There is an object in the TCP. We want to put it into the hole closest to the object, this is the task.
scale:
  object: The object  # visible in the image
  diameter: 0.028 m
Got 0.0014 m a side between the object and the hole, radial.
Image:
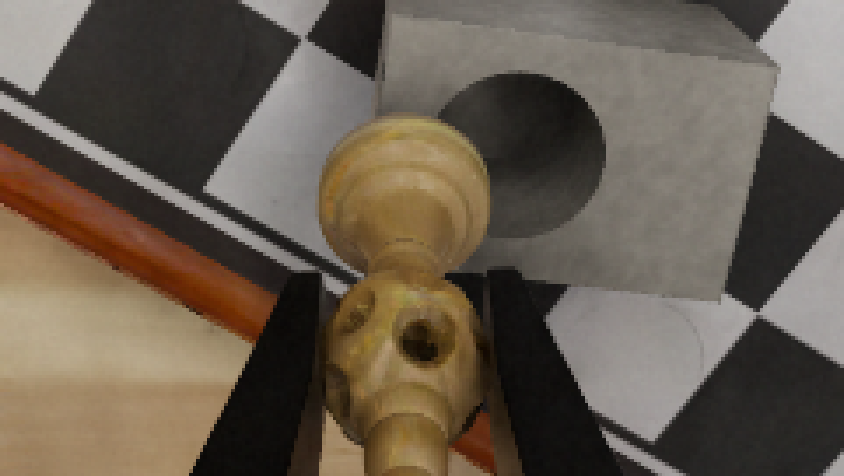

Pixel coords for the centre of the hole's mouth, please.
x=515, y=157
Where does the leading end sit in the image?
x=404, y=182
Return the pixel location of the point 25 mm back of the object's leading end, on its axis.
x=402, y=276
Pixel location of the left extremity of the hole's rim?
x=425, y=169
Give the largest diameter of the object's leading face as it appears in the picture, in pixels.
164
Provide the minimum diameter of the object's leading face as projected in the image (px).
143
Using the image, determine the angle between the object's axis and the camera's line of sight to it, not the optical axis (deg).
31.3
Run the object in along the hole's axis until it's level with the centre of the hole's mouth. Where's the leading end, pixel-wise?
x=404, y=172
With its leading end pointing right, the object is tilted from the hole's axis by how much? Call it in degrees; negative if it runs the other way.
1.4
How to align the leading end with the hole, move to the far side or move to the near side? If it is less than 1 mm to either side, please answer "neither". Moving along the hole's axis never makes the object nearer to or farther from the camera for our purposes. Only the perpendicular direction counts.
neither
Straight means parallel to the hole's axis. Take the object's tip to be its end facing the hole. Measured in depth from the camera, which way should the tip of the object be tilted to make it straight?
Away from the camera
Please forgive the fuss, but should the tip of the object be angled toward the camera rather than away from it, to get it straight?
No
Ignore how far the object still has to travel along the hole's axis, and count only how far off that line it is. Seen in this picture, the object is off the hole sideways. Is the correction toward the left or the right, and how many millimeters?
Toward the right, 19.1 mm
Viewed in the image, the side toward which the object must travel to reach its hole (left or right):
Right
